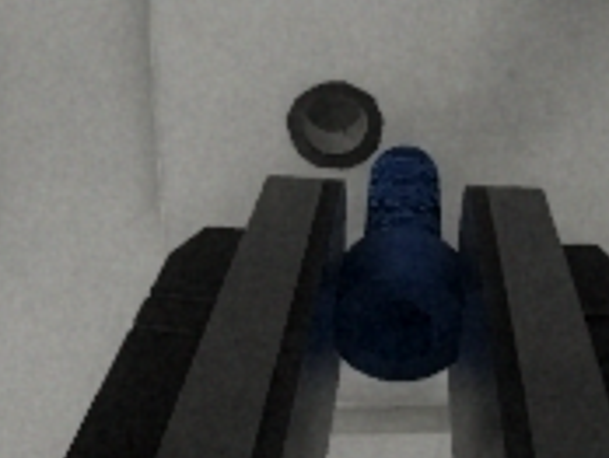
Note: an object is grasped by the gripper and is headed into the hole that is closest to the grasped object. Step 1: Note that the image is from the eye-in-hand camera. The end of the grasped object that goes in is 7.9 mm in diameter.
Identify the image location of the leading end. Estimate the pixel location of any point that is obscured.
[404, 175]

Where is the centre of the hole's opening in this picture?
[335, 126]

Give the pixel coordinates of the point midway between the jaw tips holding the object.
[399, 312]

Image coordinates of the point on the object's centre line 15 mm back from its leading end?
[402, 249]

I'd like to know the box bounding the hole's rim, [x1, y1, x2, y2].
[303, 95, 367, 156]

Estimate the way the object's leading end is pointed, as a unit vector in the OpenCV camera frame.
[0.07, -0.44, 0.90]

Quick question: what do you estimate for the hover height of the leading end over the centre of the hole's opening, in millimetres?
17 mm

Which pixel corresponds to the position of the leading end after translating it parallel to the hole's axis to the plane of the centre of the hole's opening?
[392, 127]

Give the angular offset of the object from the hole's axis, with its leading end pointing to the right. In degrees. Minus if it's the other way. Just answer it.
7

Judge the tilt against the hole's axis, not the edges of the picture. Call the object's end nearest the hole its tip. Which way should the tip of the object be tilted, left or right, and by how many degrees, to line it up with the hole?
Left, 7 degrees

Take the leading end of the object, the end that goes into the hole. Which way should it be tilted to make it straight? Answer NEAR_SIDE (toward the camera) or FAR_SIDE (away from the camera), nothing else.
FAR_SIDE

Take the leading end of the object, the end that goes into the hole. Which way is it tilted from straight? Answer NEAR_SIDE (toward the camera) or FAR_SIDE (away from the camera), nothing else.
NEAR_SIDE

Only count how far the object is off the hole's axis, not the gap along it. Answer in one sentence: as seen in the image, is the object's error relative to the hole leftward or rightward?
Its error is rightward.

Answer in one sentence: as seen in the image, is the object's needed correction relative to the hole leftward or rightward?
Its needed correction is leftward.

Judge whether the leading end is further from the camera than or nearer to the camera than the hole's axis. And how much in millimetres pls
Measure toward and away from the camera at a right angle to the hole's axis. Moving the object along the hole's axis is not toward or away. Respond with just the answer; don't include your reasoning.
further, 2 mm

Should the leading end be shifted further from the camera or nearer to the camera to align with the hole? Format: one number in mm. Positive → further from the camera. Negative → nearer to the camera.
-2
